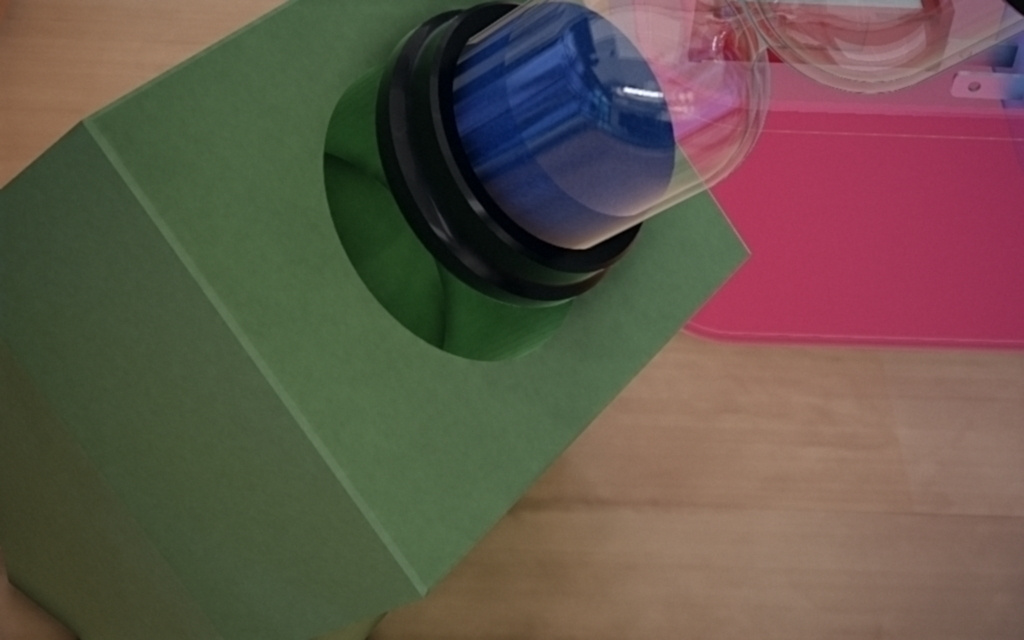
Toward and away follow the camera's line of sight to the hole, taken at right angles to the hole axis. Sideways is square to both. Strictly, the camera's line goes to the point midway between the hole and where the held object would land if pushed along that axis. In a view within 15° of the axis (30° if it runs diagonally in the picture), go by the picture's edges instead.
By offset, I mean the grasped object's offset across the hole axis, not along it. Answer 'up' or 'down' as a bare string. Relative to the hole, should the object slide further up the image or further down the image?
down
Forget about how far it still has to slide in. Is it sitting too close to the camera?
No
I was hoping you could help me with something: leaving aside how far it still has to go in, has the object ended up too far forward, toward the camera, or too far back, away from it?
back
